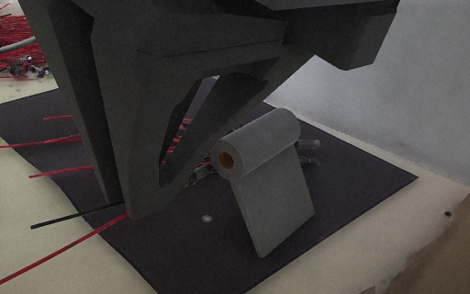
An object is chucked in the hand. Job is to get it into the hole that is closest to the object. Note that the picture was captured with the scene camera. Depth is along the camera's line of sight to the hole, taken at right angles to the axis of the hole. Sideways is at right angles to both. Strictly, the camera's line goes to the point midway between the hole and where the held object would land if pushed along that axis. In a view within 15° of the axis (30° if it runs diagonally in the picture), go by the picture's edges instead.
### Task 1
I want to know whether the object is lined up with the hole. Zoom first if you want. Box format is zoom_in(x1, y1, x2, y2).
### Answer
zoom_in(140, 110, 240, 210)
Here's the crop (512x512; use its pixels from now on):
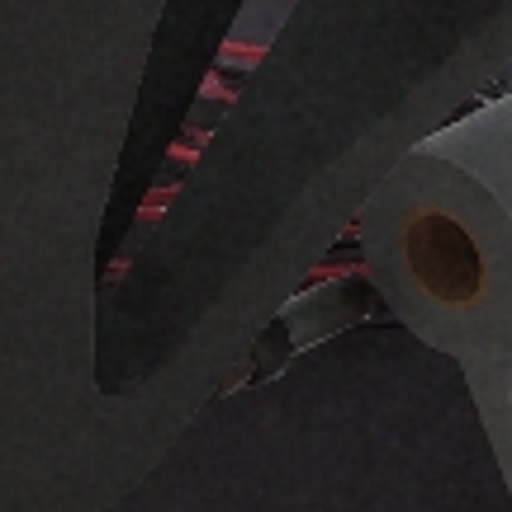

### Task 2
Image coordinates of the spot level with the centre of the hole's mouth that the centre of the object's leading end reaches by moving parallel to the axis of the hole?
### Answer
(367, 289)

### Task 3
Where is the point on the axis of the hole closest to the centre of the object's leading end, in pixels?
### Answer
(439, 260)

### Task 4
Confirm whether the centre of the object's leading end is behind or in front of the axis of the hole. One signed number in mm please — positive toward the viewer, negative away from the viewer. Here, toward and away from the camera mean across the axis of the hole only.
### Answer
-9

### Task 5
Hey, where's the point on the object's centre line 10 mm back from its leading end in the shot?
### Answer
(277, 333)

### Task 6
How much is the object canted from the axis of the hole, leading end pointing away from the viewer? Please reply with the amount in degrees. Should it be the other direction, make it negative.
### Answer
5

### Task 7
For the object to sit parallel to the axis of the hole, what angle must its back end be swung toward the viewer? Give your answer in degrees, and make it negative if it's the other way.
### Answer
-5

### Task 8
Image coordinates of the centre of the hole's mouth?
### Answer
(443, 258)

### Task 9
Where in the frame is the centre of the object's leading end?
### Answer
(363, 291)

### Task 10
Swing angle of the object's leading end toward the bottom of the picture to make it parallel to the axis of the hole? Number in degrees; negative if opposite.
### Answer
-3

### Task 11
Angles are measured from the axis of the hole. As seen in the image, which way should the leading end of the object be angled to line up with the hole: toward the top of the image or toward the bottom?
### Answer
top

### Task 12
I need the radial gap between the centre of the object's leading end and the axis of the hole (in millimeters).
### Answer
9 mm
